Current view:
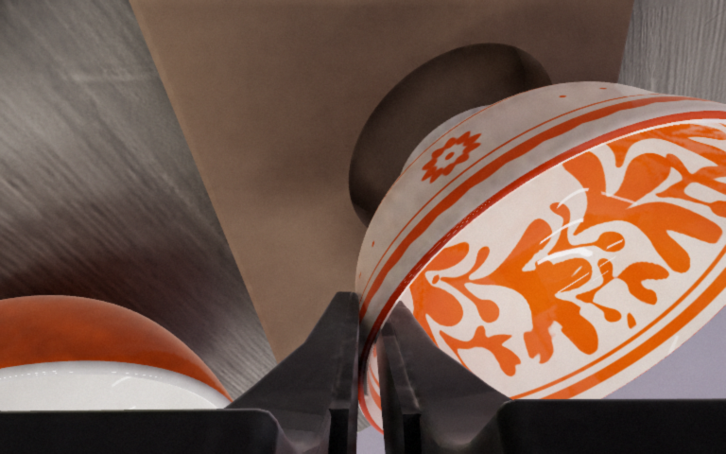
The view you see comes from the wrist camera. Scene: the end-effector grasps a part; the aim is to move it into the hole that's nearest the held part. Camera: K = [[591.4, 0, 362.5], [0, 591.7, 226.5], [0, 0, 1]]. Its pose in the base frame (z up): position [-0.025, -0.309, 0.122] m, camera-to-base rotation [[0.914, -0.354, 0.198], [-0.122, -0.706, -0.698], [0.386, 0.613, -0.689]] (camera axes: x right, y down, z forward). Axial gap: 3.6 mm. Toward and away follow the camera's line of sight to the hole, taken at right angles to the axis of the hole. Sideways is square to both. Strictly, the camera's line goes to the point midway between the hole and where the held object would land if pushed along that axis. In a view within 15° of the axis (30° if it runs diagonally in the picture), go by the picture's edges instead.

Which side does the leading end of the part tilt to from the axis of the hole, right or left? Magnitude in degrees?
4° right
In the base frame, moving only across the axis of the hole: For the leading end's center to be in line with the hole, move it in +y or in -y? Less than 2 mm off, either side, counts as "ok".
+y
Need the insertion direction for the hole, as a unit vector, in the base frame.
[0.00, 0.00, -1.00]
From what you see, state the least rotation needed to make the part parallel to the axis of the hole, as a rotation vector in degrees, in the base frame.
[-2, 4, 0]
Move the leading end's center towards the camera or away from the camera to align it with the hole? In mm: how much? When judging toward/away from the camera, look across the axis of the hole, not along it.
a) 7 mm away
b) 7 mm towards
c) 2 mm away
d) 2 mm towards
b
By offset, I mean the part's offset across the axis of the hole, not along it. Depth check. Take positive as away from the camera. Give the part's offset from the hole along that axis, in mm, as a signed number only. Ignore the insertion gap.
+7
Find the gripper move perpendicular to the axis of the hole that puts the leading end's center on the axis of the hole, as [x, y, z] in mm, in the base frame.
[-2.7, 6.1, 0.0]
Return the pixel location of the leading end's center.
x=470, y=174
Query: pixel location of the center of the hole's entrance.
x=456, y=155
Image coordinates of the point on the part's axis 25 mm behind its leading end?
x=510, y=226
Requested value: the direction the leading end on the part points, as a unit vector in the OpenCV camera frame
[-0.33, -0.65, 0.68]
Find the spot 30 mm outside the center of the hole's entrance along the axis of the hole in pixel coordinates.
x=510, y=213
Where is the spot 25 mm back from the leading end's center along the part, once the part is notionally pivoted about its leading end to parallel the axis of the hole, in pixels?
x=515, y=222
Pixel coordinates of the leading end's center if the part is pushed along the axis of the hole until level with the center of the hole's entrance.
x=464, y=167
